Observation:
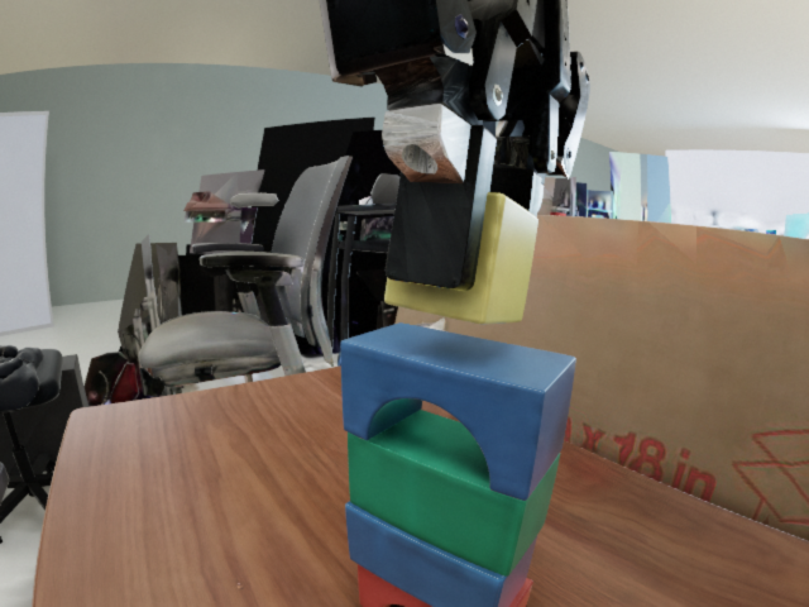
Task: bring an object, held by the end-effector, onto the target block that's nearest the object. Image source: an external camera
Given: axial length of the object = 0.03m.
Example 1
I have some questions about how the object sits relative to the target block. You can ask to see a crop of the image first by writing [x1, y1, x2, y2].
[210, 50, 630, 470]
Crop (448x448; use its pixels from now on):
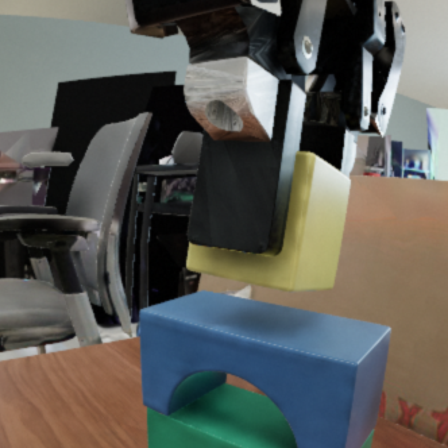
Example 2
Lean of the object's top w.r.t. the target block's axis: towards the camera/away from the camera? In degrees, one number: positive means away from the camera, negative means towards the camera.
+7
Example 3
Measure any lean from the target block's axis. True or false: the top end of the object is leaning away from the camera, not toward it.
True
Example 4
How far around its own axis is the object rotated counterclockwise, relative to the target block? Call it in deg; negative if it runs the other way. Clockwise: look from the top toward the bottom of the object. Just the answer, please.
+1
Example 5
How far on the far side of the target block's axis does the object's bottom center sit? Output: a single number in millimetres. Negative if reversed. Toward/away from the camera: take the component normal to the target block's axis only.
+0.5
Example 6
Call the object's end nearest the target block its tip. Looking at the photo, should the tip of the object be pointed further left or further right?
It should be pointed further right.
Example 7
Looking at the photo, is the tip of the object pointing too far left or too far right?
It's pointing too far left.
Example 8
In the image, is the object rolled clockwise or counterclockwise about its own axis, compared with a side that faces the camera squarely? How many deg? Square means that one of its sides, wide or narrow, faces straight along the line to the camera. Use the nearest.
27° clockwise
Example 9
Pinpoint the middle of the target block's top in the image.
(262, 318)
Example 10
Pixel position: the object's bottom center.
(262, 280)
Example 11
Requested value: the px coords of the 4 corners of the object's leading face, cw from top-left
(181, 269), (242, 271), (334, 290), (291, 293)
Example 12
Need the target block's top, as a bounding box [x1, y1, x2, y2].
[137, 289, 392, 363]
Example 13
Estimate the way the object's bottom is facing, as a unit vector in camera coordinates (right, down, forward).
[-0.15, 0.98, 0.08]
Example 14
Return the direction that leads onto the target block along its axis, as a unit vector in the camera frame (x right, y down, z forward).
[-0.02, 0.98, 0.20]
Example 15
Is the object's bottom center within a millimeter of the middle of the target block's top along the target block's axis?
No
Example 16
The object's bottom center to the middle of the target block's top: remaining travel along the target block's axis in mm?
9.6 mm
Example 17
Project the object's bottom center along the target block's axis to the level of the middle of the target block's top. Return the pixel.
(260, 317)
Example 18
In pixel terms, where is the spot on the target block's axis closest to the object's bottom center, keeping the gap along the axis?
(264, 281)
